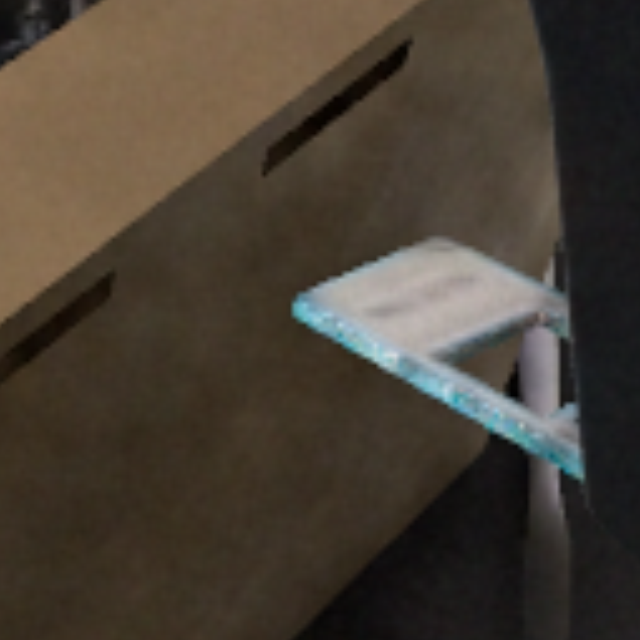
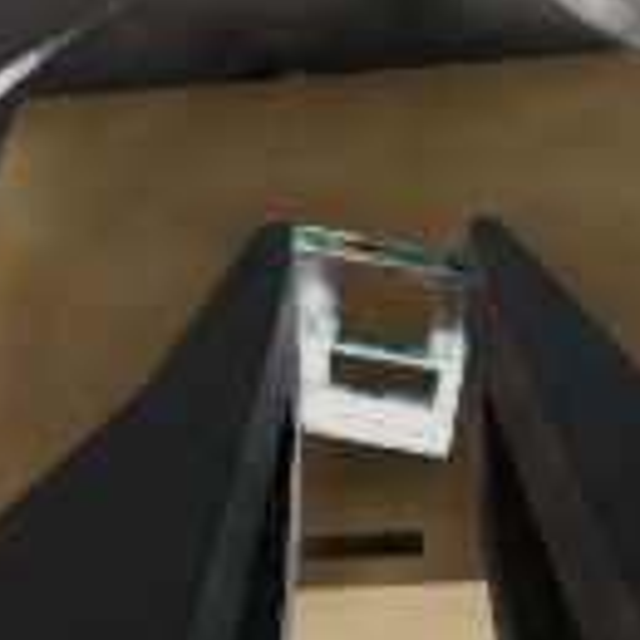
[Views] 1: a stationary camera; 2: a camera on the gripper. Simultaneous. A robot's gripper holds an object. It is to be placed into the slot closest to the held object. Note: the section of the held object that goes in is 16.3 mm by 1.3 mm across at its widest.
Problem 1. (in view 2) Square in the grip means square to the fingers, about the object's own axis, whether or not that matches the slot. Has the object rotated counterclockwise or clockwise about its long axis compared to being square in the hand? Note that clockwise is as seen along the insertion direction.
clockwise
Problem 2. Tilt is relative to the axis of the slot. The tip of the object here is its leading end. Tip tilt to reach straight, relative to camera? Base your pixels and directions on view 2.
12.2° toward the camera.
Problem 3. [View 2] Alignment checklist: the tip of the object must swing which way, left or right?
right
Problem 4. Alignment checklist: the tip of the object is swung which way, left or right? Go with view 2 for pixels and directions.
left
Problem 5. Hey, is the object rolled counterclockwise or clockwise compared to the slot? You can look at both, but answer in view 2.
clockwise
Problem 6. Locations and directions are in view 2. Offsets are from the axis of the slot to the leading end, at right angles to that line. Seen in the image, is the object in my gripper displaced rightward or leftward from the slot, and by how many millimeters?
Rightward, 5.9 mm
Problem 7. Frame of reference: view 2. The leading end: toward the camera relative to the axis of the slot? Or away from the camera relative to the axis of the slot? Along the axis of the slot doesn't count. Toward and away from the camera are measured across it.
away
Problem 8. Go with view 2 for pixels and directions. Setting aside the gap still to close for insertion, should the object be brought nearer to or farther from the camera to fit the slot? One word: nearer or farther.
nearer
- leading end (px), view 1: (364, 270)
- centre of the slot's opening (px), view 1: (338, 105)
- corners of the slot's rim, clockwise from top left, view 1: (267, 149), (413, 35), (405, 65), (260, 179)
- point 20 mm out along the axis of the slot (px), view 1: (598, 246)
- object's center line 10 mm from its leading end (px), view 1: (481, 333)
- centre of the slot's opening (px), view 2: (339, 547)
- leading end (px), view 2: (373, 438)
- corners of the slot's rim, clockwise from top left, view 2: (258, 539), (422, 531), (423, 555), (256, 563)
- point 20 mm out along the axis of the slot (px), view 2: (312, 432)
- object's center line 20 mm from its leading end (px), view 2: (382, 348)
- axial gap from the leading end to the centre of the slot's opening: 6.9 mm
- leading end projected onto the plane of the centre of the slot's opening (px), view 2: (381, 476)
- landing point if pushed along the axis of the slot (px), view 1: (281, 221)
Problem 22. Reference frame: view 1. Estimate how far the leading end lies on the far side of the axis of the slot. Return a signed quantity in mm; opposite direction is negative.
2.1
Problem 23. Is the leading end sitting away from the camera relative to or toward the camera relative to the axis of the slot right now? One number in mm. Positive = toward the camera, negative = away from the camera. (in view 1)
-2.1
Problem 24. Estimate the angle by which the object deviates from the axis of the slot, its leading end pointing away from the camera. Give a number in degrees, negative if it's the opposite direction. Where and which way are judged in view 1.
13.7
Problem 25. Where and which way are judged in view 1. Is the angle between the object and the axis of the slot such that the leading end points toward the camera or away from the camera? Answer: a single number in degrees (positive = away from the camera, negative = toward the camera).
13.7
